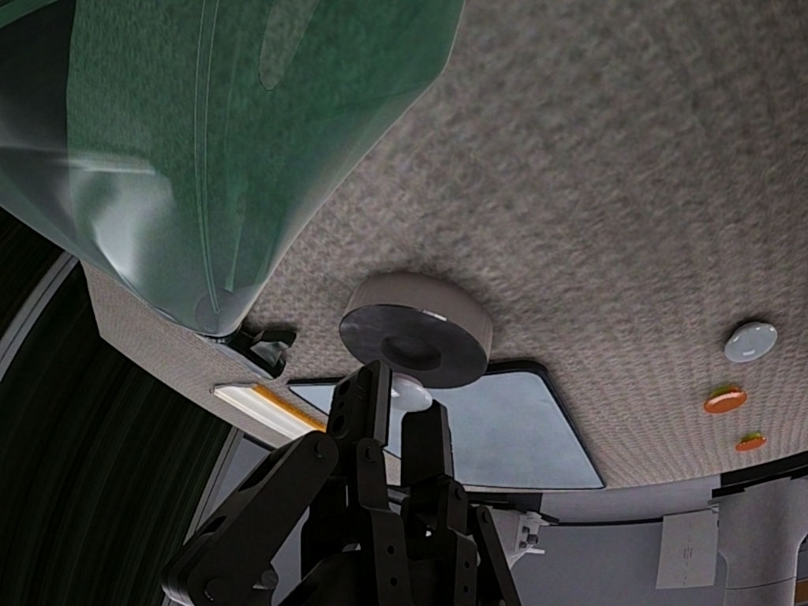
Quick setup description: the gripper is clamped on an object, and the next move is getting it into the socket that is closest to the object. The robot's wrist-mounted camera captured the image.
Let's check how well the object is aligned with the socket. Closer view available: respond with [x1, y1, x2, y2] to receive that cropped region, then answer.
[330, 300, 460, 430]
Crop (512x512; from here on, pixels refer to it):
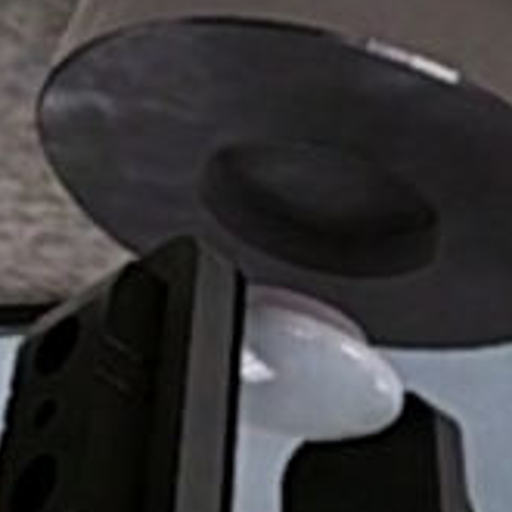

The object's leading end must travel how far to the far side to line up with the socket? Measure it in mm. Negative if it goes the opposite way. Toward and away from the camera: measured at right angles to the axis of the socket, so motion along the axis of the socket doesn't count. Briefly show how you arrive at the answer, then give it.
Leading end at [282, 329], socket at [318, 214]
Gap along the axis ≈ 17.1 mm
Pushed straight in, it lands at [321, 201]
Its miss has a component of 13.1 px to the near side
Scale that way ≈ 4.08 px/mm
Offset = 13.1 / 4.08 = 3.2 mm
So: 3.2

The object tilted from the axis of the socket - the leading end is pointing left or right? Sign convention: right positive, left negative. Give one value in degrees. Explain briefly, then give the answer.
Leading end at [282, 329]
10 mm back along its center line: [258, 409]
If it were straight, that would be at [257, 409]
The difference has a component of 0.9 px right
At about 9.29 px/mm, that's 0.9 / 9.29 = 0.1 mm
Its back end leans asin(0.1 / 10) = 1° that way, so its leading end points left
So: -1

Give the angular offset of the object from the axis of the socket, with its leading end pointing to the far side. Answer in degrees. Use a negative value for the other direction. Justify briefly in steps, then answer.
If it were straight, the object would be seen about 66° from end-on
It's seen about 65° from end-on
Its back end leans 66 - 65 = 1° to the near side, so its leading end points to the far side
So: 1
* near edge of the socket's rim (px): [337, 151]
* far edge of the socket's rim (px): [301, 268]
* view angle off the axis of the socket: 61 degrees
